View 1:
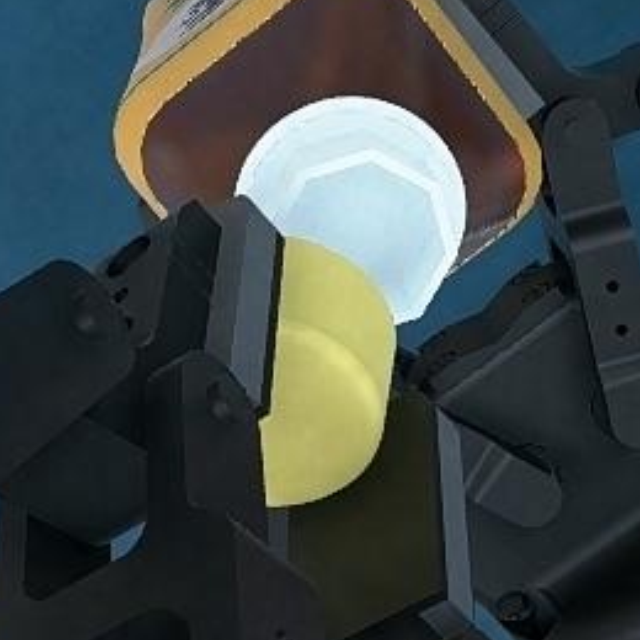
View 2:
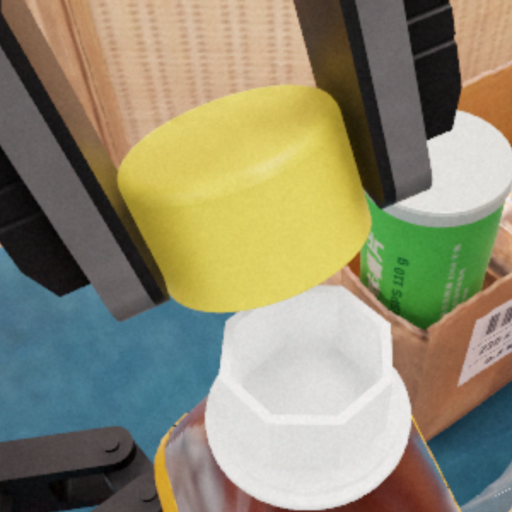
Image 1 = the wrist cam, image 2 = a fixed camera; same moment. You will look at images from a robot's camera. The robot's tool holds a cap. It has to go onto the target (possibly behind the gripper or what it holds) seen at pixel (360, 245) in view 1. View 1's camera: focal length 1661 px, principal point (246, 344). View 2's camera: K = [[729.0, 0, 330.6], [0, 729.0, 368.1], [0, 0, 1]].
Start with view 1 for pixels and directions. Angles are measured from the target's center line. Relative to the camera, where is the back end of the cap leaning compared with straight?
Away from the camera
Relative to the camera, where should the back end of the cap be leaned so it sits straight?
Toward the camera
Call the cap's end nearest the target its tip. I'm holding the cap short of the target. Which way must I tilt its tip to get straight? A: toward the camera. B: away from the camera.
B
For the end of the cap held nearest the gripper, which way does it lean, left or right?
left
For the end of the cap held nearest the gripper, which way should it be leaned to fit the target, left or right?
right
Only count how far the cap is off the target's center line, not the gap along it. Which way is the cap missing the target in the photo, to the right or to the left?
It's missing it to the left.
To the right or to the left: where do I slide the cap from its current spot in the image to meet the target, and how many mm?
To the right, 13 mm
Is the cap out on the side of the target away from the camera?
Yes
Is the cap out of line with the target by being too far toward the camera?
No
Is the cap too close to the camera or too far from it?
Too far
